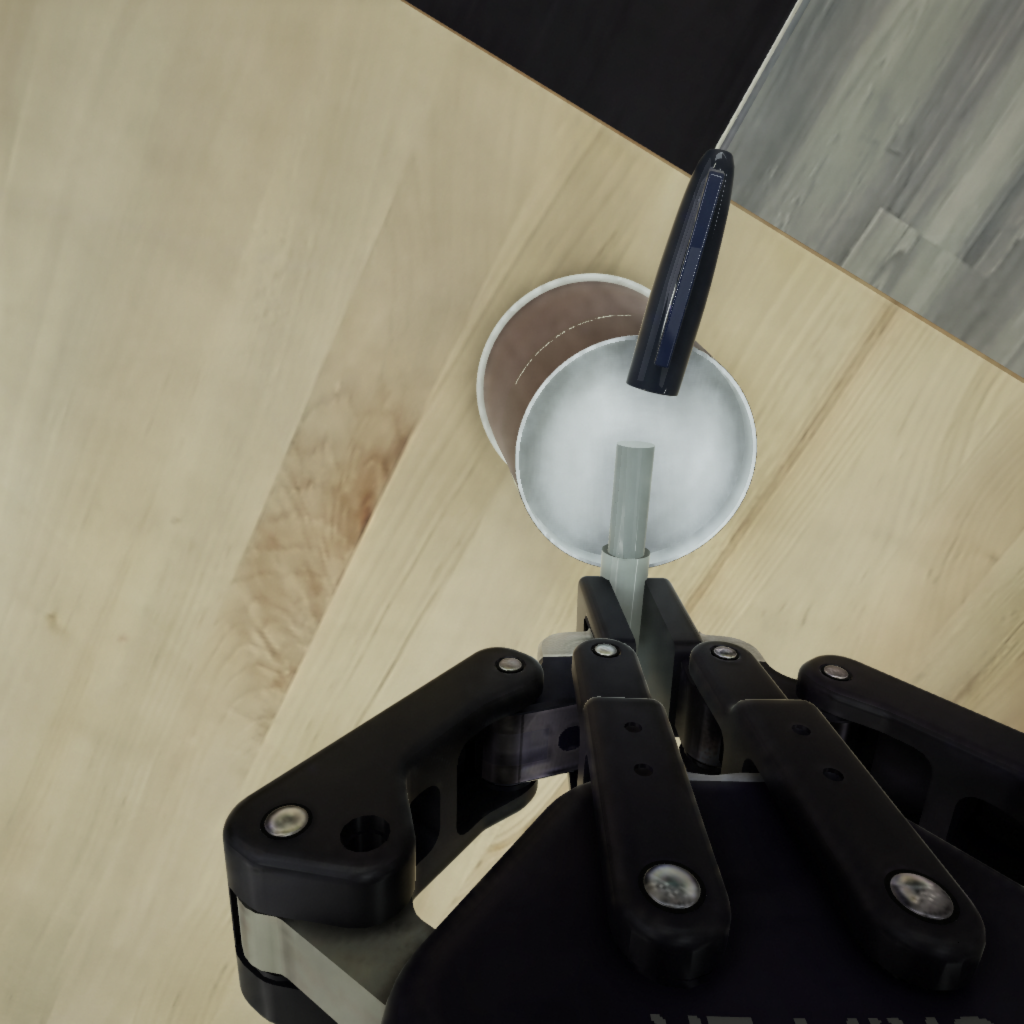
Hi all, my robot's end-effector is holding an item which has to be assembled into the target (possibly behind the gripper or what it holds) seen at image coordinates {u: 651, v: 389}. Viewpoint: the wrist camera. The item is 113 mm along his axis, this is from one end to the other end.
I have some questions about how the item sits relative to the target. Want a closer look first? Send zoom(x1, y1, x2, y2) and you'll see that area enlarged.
zoom(520, 330, 750, 560)
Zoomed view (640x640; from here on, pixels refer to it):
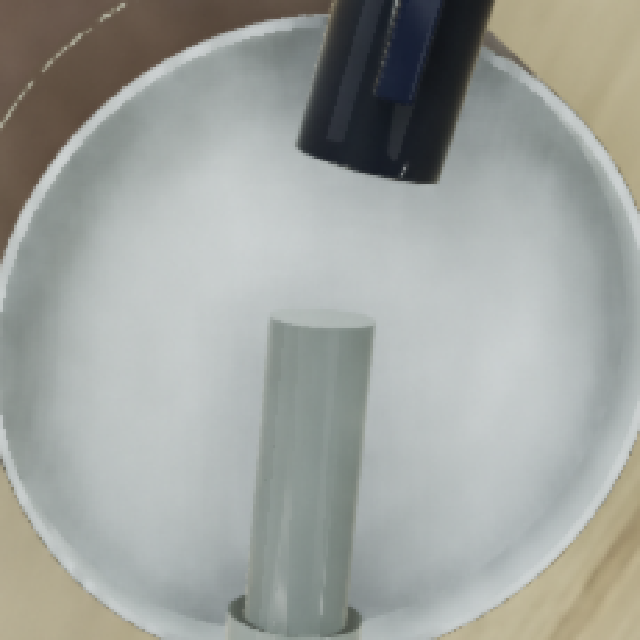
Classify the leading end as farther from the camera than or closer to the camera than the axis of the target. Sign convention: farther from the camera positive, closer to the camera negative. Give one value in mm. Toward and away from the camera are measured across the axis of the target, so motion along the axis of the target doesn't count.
-2.8
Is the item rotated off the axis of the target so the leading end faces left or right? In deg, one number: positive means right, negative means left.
-11
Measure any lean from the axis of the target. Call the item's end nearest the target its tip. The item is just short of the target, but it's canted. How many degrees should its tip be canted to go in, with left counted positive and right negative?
-11°
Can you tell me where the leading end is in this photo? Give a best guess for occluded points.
(321, 317)
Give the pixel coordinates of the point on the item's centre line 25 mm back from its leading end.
(296, 596)
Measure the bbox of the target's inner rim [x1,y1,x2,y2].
[305, 149, 426, 182]
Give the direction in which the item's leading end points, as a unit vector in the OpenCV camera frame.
[0.04, -0.96, -0.29]
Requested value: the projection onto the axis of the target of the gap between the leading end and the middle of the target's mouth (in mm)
12.8 mm
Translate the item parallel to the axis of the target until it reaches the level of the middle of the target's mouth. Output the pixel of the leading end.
(365, 169)
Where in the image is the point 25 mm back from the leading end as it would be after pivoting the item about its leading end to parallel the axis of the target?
(244, 586)
